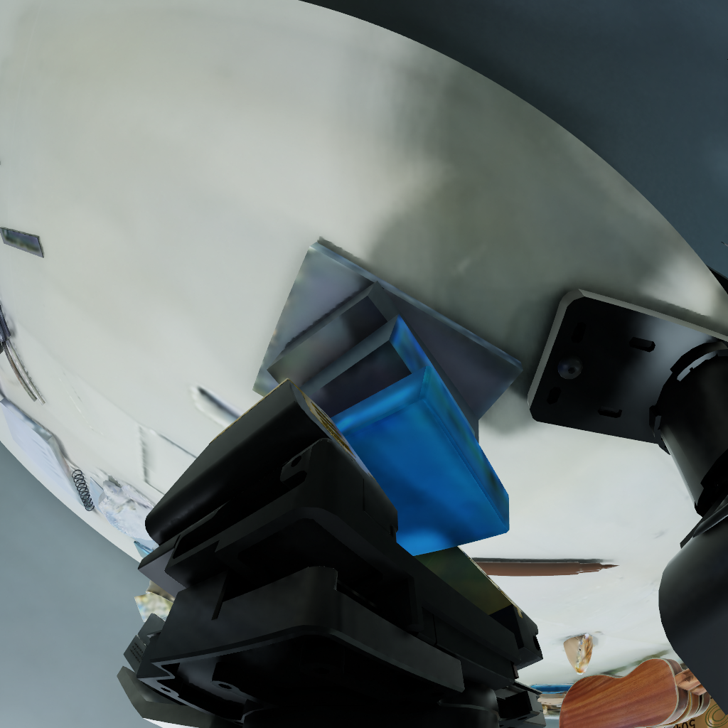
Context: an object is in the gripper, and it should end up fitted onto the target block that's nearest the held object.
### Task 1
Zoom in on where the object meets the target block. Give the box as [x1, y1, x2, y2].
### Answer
[180, 210, 600, 630]
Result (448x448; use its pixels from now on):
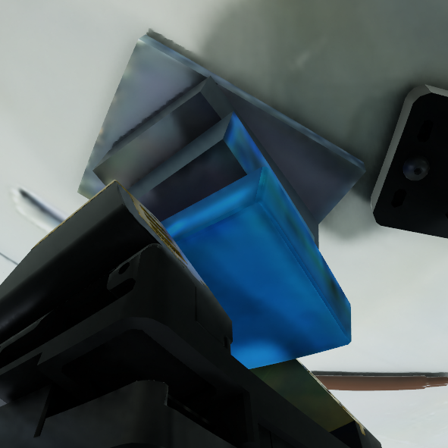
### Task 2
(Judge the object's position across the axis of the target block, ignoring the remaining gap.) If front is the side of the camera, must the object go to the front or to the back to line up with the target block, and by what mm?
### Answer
To the front, 4.6 mm.
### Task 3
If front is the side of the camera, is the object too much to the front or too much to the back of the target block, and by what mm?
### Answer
Too much to the back, 4.6 mm.
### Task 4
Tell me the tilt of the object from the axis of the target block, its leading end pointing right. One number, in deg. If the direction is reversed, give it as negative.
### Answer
1
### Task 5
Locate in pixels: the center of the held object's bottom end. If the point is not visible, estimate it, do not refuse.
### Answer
(206, 285)
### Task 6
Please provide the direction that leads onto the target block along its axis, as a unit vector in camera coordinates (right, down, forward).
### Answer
[0.23, -0.51, 0.83]
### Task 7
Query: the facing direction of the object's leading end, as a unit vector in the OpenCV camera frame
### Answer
[0.25, -0.50, 0.83]
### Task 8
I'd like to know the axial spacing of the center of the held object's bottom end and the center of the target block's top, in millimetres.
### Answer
13.4
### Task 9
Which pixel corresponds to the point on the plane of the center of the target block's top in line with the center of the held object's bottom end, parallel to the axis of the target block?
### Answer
(213, 261)
